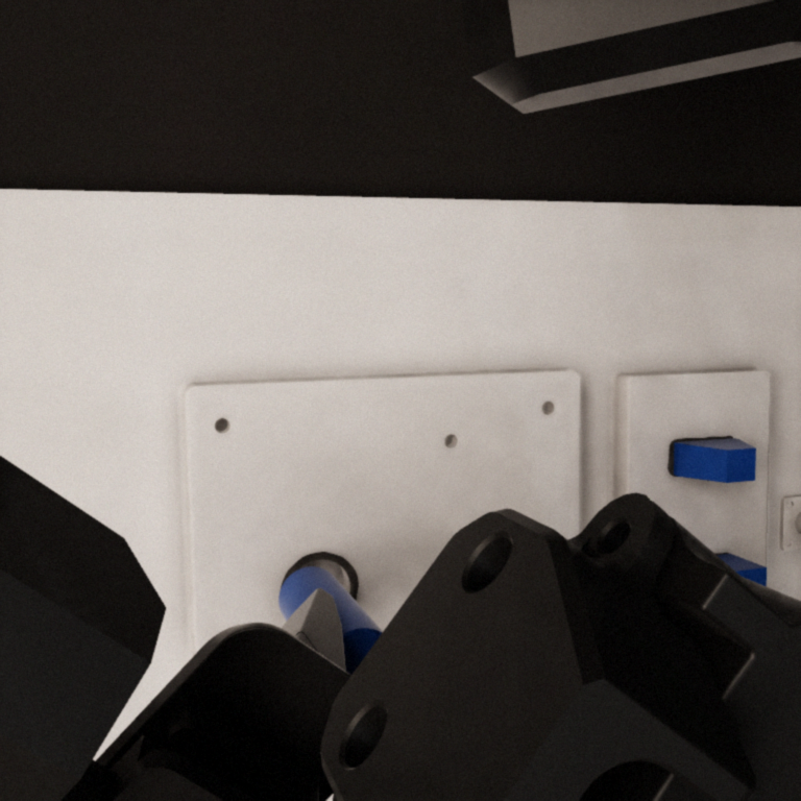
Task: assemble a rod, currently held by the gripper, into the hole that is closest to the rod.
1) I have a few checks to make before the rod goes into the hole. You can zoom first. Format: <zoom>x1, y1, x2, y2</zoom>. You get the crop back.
<zoom>210, 500, 400, 690</zoom>
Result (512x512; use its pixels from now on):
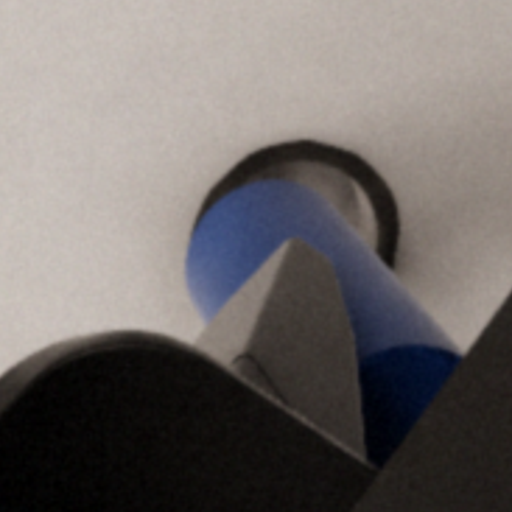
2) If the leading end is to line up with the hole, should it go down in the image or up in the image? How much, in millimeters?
0.9 mm down
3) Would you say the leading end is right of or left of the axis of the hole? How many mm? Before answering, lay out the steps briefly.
Leading end at (267,261), hole at (294,246)
Gap along the axis ≈ 6.7 mm
Pushed straight in, it lands at (253,241)
Its miss has a component of 41.8 px left
Scale that way ≈ 10.07 px/mm
Offset = 41.8 / 10.07 = 4.2 mm
=> 4.2 mm left
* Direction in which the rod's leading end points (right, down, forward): [-0.31, -0.09, 0.95]
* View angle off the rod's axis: 21 degrees
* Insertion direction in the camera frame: [-0.31, -0.09, 0.95]
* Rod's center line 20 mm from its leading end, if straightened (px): (317,328)
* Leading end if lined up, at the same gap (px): (310,266)
